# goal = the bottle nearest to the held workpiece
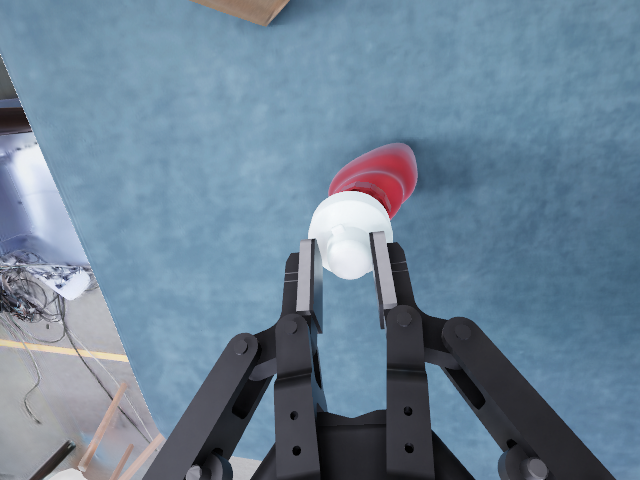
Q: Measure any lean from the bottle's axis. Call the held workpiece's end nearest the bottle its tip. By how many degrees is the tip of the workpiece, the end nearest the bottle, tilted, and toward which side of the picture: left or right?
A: 9° to the left
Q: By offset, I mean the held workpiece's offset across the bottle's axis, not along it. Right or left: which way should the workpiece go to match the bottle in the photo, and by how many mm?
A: Right, 1.9 mm
